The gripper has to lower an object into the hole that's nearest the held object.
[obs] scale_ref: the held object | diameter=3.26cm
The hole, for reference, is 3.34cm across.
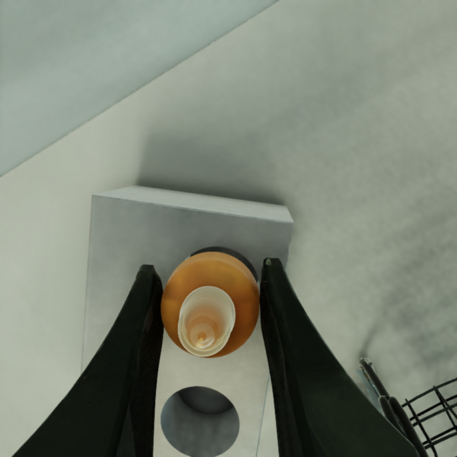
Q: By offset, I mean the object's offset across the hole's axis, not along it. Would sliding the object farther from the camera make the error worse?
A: No
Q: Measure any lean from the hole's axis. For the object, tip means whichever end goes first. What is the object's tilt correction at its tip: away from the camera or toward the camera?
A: The tip needs 13° toward the camera.
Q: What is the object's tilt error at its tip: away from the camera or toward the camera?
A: The tip is off by 13° away from the camera.
